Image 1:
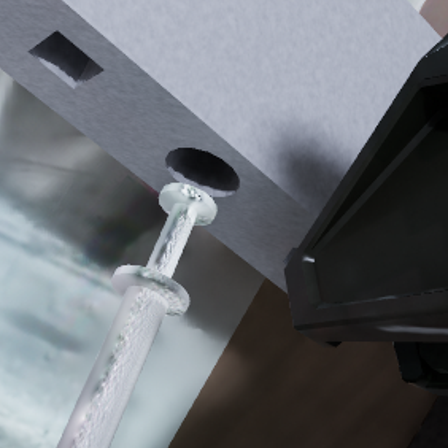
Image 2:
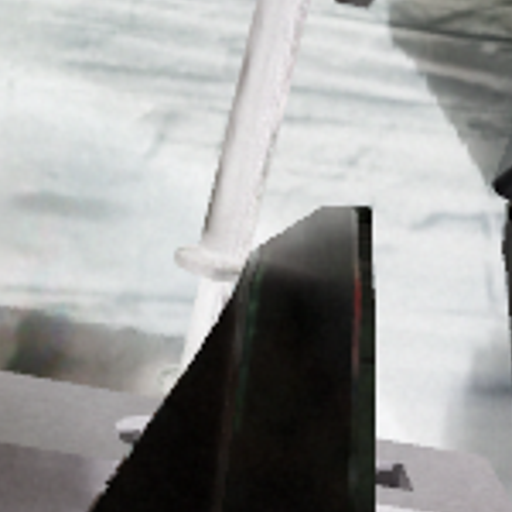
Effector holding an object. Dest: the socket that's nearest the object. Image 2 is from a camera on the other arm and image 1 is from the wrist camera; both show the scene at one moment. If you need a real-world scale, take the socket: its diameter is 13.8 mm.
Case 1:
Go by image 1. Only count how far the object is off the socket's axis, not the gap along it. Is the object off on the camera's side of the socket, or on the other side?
the camera's side

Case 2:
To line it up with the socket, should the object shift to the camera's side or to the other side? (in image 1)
the other side
